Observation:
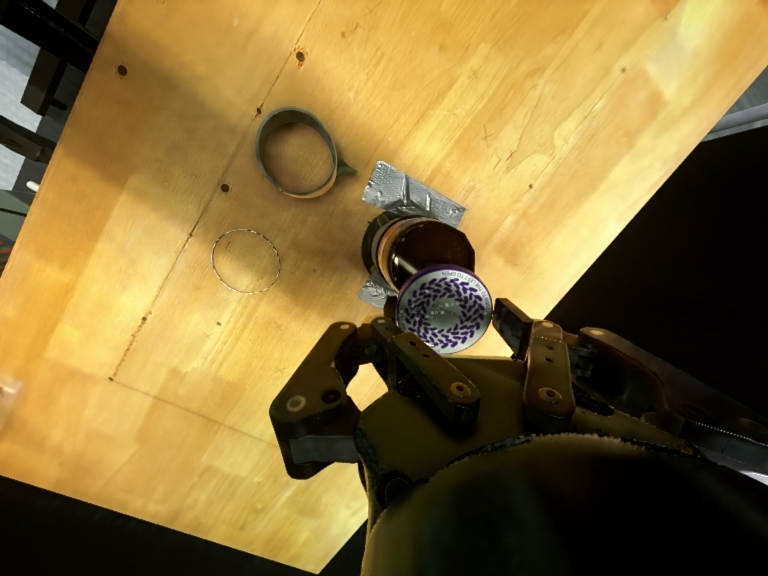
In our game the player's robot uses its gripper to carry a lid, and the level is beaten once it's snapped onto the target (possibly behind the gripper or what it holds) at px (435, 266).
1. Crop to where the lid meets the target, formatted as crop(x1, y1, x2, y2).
crop(340, 160, 610, 430)
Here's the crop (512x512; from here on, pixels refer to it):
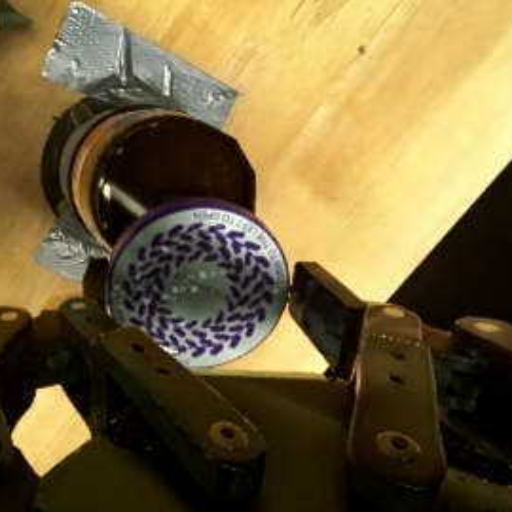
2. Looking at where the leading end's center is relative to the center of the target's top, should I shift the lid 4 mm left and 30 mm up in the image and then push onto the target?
No. Swing the lid's rear end 9 deg right and 4 deg up in the image, pivoting on its leading end. Then make that move, and slide it straight on.
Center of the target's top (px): (181, 202)
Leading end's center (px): (192, 282)
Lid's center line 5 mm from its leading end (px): (195, 288)
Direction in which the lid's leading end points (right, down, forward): [0.07, -0.31, 0.95]
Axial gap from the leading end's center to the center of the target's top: 8 mm
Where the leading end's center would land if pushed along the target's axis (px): (186, 276)
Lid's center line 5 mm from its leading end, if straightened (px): (197, 287)
